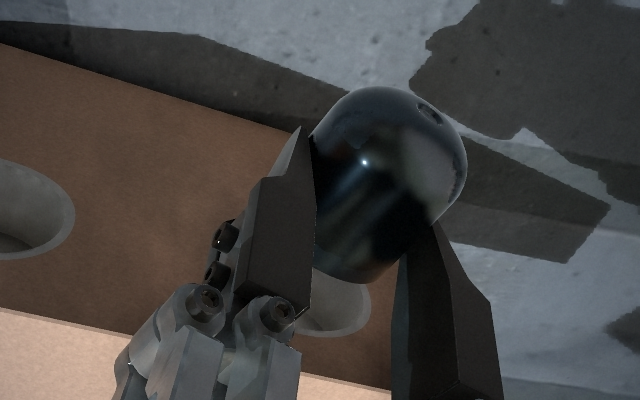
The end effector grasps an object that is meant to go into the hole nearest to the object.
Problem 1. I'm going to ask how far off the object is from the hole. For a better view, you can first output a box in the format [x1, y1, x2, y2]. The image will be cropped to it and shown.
[120, 20, 500, 400]
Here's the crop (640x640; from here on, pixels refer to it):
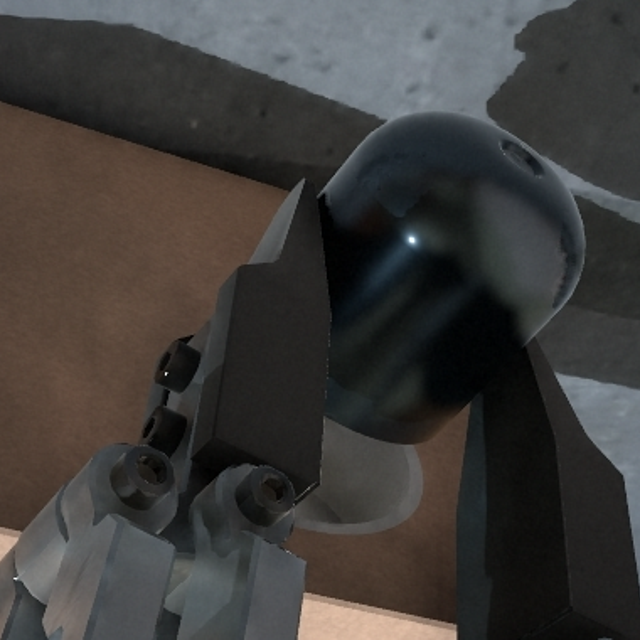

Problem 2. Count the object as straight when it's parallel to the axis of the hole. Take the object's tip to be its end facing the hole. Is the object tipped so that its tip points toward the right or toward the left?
Its tip points toward the left.

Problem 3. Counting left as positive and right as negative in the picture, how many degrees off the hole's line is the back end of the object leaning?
-12°

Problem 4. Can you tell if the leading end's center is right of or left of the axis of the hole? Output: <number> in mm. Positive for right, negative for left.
0.5

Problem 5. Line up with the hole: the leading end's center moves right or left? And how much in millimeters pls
Left, 0.5 mm

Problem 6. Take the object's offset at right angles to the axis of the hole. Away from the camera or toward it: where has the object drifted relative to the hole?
Away from it

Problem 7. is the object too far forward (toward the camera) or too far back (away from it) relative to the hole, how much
too far back, 4.7 mm
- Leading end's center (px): (345, 356)
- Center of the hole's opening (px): (297, 440)
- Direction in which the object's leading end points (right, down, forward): [-0.56, 0.66, 0.51]

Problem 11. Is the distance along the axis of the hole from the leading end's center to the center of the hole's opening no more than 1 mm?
No
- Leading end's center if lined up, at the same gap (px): (333, 371)
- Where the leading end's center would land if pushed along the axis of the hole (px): (309, 425)
